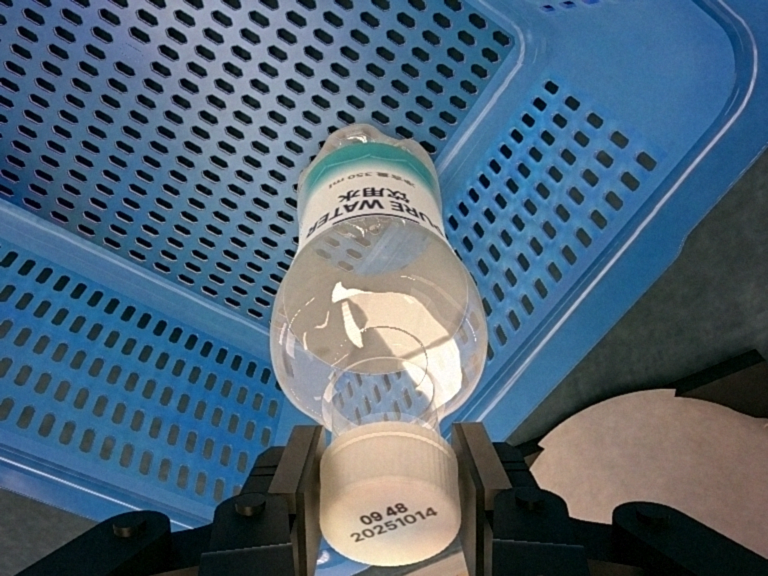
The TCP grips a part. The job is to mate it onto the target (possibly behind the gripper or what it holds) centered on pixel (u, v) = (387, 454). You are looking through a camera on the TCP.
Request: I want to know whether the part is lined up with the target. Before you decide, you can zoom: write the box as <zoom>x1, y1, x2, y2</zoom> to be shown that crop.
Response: <zoom>260, 370, 450, 560</zoom>
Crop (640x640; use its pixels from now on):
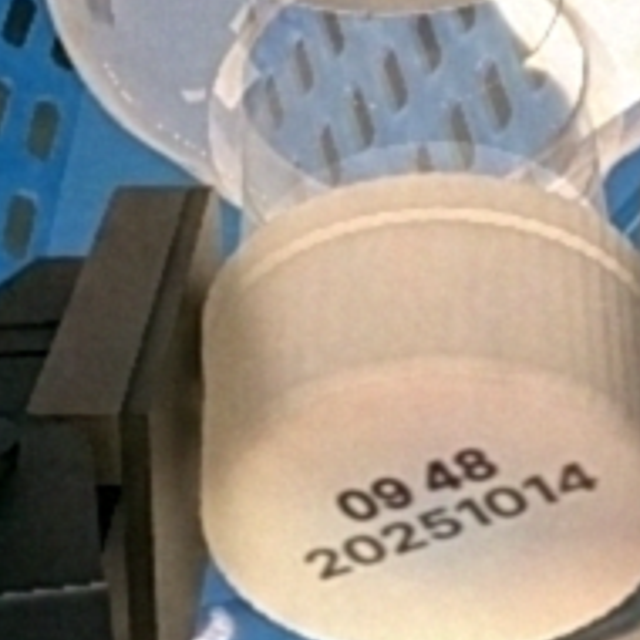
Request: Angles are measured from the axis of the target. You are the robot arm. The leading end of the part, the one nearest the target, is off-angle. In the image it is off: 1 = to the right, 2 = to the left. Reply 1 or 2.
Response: 1
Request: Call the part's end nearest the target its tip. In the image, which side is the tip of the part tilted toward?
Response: Right
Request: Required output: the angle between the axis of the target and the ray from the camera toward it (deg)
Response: 44.5 degrees
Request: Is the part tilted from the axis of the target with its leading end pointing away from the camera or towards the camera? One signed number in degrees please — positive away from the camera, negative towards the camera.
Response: -4.5
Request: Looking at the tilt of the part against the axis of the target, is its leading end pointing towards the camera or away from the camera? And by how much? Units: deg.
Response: towards, 4.5 degrees
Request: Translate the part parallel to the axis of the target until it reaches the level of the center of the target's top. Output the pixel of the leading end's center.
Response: (432, 314)
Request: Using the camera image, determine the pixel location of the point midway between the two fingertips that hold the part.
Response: (435, 351)
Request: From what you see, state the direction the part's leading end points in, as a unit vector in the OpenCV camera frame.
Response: [-0.02, -0.57, 0.82]
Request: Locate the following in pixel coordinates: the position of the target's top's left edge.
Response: (237, 300)
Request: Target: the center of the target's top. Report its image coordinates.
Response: (428, 286)
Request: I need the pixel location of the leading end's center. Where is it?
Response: (433, 333)
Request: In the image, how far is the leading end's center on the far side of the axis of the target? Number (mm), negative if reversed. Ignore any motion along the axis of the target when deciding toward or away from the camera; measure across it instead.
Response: 2.5
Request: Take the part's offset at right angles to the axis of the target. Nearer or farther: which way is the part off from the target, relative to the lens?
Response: Farther
